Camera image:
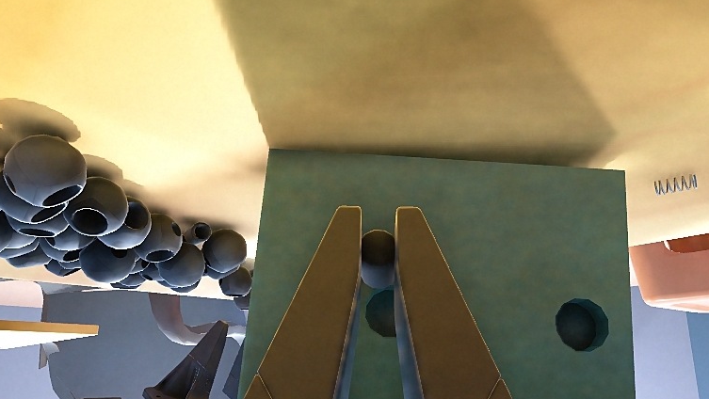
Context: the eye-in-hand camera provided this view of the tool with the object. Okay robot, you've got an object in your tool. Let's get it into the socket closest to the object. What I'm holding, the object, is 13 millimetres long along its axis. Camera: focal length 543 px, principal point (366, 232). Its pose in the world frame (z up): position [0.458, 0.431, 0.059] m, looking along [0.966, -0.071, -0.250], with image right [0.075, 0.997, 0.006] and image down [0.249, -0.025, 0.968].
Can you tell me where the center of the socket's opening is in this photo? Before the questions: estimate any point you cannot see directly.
(390, 310)

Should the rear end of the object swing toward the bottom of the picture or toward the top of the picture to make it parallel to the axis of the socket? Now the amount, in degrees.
Down, 11°

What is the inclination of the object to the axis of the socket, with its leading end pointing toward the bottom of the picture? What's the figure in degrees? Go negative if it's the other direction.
11

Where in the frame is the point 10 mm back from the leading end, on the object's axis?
(378, 252)

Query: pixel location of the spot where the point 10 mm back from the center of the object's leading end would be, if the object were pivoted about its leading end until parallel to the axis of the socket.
(379, 262)

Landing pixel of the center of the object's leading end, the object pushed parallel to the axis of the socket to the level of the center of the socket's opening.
(378, 289)

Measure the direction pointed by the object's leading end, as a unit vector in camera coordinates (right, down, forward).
[0.04, 0.44, 0.90]

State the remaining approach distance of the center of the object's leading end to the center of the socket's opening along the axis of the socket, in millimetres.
Hard to tell when looking along the axis: roughly 14 to 29 mm. A look from the side would help.

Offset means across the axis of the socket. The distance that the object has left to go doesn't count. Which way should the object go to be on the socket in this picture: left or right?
right

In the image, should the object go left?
No

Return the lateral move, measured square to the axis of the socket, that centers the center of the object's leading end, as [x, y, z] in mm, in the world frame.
[0.2, 3.0, 5.4]

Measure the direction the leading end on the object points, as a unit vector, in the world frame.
[0.98, -0.04, 0.20]

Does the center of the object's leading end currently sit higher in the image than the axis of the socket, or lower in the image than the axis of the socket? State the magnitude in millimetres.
Higher, 5.4 mm

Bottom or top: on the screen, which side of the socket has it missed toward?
top

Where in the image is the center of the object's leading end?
(378, 272)
